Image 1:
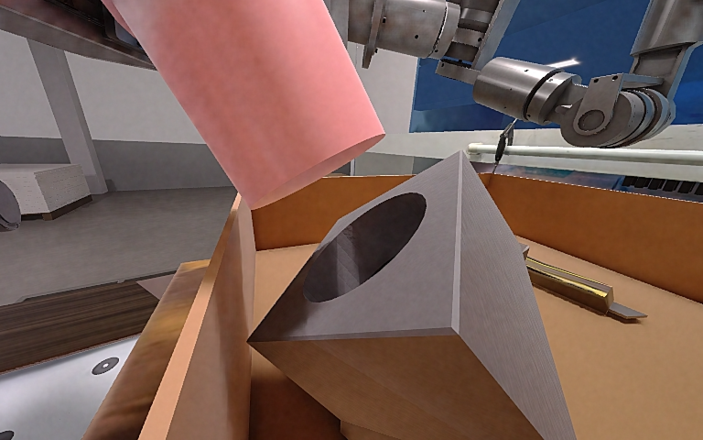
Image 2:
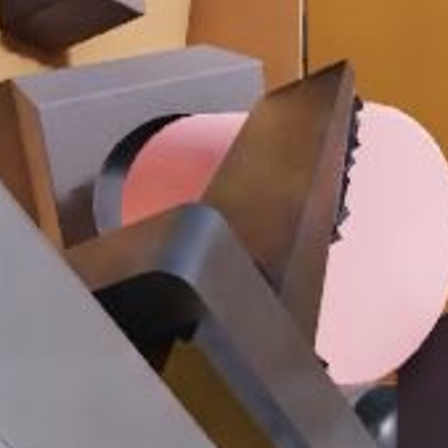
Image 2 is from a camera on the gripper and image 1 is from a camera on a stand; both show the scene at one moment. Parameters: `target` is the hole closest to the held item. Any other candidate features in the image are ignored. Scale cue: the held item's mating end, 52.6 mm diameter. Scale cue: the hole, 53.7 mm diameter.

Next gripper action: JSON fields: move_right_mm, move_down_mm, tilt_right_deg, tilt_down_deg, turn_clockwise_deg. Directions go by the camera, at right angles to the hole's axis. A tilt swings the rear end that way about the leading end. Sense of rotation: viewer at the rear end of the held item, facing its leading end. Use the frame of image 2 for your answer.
{"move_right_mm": 0.1, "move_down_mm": 6.1, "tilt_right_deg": -4, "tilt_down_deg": 11, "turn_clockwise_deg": 0}
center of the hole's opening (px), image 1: (359,240)
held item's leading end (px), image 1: (319,173)
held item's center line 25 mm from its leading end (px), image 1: (281,106)
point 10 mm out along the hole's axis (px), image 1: (342,219)
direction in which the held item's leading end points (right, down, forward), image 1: [0.48, 0.86, 0.17]
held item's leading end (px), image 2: (207,201)
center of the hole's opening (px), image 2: (176,192)
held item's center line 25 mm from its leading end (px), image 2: (250,213)
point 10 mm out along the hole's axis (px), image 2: (187,202)
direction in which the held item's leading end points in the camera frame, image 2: [-0.59, 0.01, 0.81]
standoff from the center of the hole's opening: 27 mm
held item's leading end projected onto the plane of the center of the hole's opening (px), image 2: (175,175)
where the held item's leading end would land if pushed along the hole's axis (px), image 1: (365,229)
